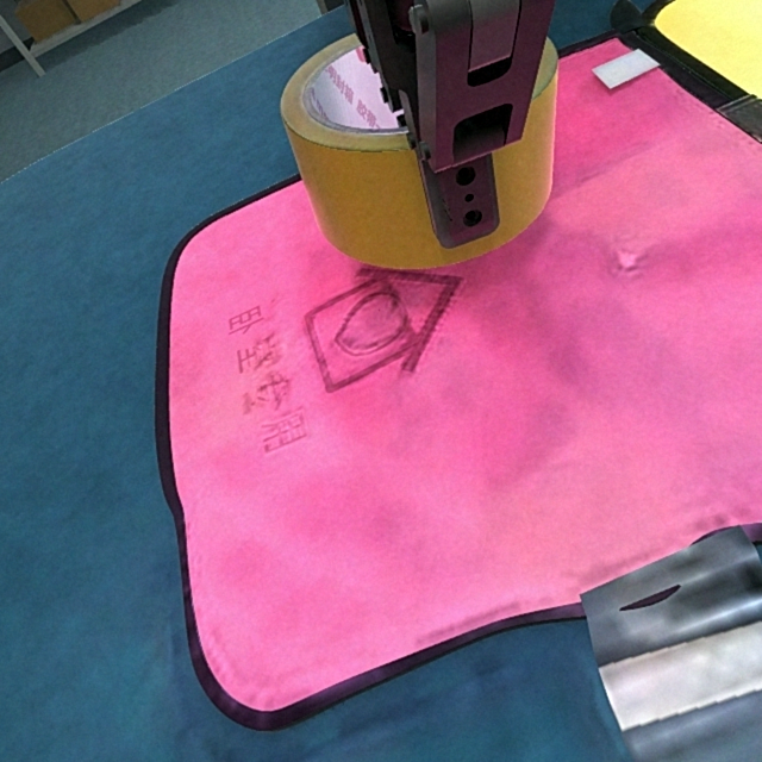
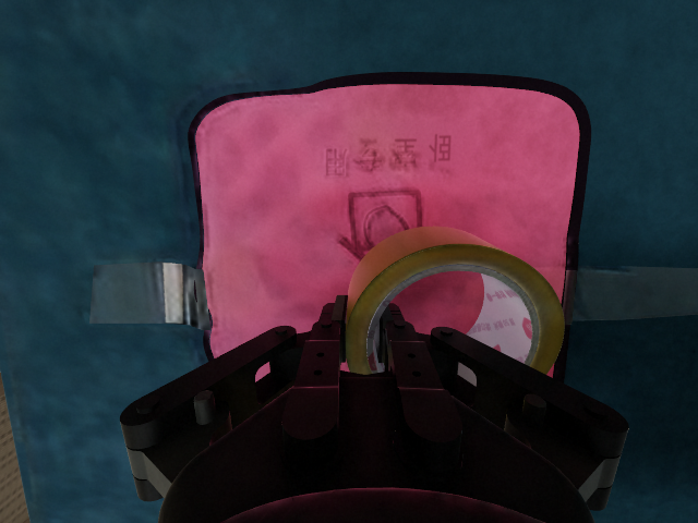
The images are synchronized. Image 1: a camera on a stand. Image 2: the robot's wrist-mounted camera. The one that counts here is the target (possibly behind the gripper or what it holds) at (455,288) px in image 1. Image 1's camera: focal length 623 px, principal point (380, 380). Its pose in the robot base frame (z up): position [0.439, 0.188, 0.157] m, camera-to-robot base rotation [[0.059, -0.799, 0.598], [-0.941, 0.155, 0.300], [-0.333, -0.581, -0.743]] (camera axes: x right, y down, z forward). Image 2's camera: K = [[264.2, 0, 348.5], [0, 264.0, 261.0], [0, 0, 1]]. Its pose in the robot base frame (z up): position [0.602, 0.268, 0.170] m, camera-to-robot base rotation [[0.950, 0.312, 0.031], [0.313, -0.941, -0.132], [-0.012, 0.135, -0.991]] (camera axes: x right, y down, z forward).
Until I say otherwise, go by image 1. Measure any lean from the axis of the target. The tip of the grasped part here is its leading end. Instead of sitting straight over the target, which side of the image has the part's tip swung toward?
Left
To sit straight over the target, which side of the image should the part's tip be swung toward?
Right
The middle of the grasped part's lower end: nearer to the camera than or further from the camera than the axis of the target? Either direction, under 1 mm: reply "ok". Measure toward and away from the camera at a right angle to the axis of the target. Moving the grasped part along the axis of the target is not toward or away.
further
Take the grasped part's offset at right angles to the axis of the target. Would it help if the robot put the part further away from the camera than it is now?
No
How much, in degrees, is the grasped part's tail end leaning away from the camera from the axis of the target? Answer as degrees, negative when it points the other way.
0
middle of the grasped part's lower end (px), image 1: (425, 189)
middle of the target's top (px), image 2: (383, 281)
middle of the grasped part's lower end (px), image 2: (426, 299)
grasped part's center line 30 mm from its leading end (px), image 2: (441, 323)
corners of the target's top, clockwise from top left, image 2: (187, 84), (587, 80), (548, 447), (217, 445)
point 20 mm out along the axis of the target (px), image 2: (386, 287)
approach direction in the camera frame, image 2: [0.01, -0.14, 0.99]
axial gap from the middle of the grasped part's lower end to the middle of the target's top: 36.7 mm
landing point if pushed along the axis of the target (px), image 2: (413, 286)
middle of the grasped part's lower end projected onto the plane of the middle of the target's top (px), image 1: (447, 253)
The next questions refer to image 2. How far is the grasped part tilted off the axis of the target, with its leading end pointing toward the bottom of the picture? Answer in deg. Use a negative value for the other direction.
-9
